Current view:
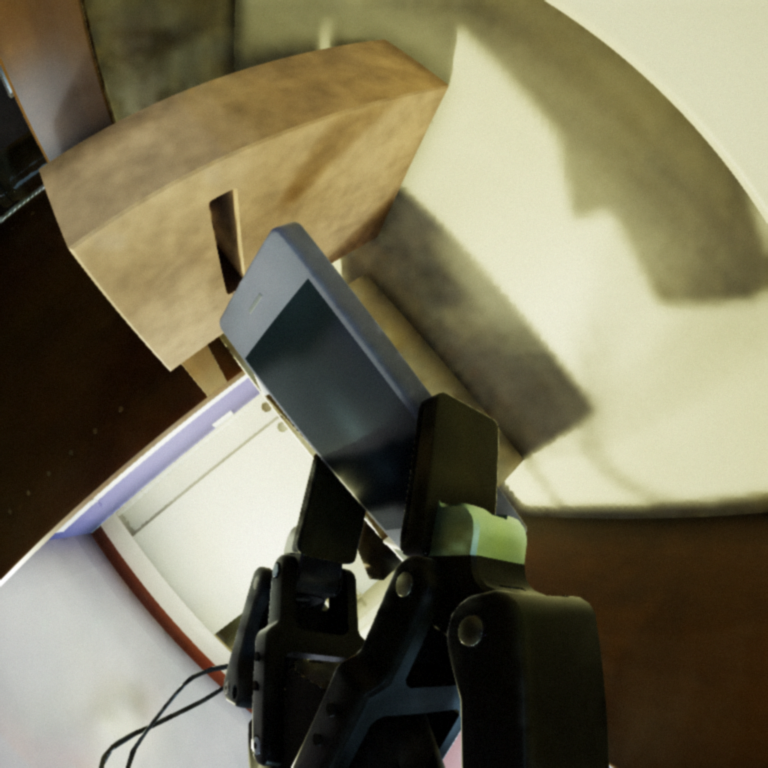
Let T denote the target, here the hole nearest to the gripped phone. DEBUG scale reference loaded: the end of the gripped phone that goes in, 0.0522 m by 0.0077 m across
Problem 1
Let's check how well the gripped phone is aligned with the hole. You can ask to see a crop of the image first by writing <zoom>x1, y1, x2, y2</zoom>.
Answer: <zoom>100, 140, 530, 570</zoom>
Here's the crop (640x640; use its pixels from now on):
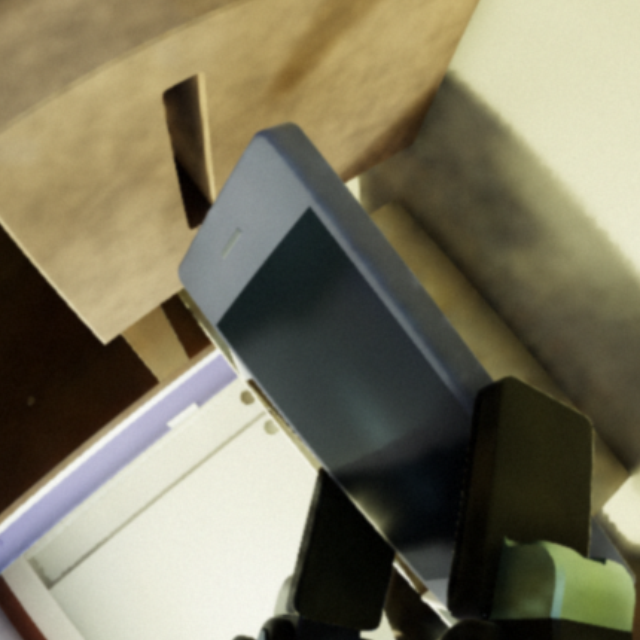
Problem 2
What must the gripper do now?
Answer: Tilt the gripped phone's tail end 9 deg towards the camera, pivoting on its leading end. Twist it 22 deg counterclockwise, as seen from its tail end. Shift the gripped phone 2 mm away from the camera. Then push it straight in.
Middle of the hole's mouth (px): [194, 164]
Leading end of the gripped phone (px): [220, 202]
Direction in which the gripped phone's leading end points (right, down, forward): [-0.60, -0.79, -0.13]
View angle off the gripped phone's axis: 73 deg
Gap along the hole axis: 12 mm
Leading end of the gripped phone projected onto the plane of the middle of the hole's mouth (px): [189, 160]
